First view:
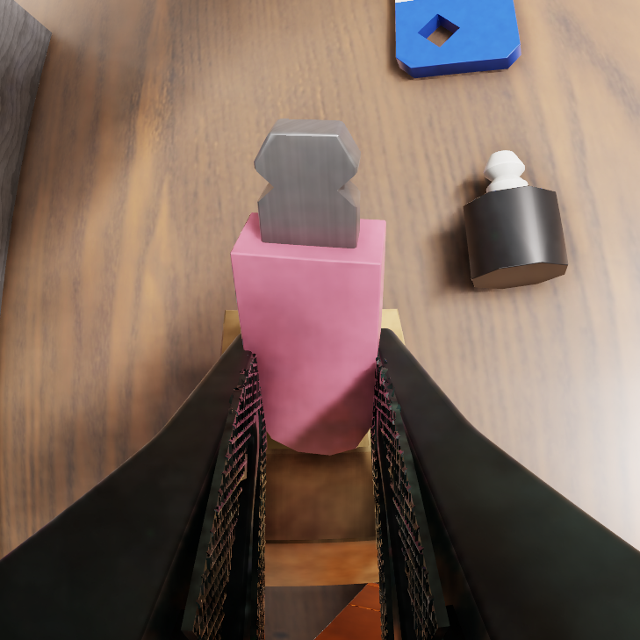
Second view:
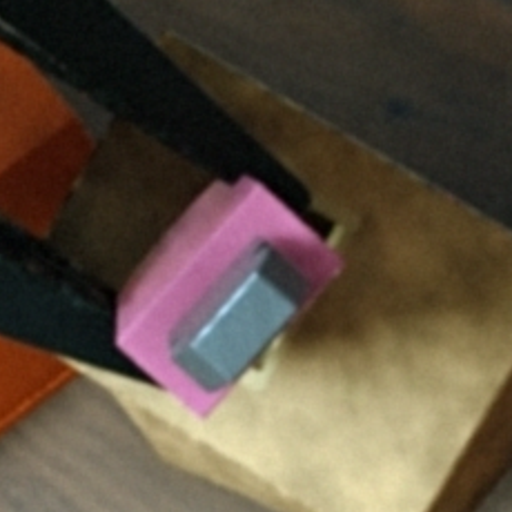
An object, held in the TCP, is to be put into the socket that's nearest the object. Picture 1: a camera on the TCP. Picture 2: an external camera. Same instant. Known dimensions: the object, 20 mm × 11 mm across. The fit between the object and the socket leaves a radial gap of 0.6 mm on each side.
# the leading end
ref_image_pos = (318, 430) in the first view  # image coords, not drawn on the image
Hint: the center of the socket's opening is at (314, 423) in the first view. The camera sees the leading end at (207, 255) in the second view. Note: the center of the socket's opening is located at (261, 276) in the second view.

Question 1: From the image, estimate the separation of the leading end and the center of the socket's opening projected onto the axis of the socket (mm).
8
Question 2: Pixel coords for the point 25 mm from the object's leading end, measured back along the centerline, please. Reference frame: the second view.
(219, 279)
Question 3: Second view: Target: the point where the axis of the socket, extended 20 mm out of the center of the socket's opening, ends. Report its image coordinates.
(255, 296)
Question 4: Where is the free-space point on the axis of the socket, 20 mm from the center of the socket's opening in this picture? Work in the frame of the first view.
(318, 363)
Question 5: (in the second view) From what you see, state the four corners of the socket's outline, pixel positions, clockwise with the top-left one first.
(262, 179), (345, 228), (260, 373), (177, 323)
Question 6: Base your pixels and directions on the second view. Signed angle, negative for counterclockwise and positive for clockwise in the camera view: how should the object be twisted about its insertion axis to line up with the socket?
-12°
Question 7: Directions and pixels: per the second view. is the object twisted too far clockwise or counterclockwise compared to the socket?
clockwise
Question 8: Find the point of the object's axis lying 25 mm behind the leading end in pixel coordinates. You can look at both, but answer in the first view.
(314, 333)
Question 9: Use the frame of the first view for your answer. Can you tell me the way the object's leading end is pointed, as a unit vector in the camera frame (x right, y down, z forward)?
[0.03, 0.89, 0.46]
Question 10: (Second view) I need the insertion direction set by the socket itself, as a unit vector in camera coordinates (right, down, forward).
[0.06, -0.03, 1.00]
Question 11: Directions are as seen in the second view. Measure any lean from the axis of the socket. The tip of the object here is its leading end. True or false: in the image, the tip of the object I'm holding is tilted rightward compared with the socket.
False
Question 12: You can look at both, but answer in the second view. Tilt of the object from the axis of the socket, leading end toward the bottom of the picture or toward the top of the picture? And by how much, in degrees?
0°
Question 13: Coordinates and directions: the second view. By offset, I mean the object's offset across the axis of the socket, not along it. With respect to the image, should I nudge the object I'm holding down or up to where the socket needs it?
down
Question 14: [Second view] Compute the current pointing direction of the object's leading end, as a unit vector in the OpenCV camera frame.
[-0.06, -0.03, 1.00]
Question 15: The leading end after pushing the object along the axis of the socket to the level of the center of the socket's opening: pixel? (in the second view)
(211, 249)
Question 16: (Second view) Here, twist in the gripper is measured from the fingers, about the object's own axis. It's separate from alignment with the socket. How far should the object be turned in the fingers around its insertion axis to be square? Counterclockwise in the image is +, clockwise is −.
10°
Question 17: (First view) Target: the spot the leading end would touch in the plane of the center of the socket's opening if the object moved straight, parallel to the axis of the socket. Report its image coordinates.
(317, 452)
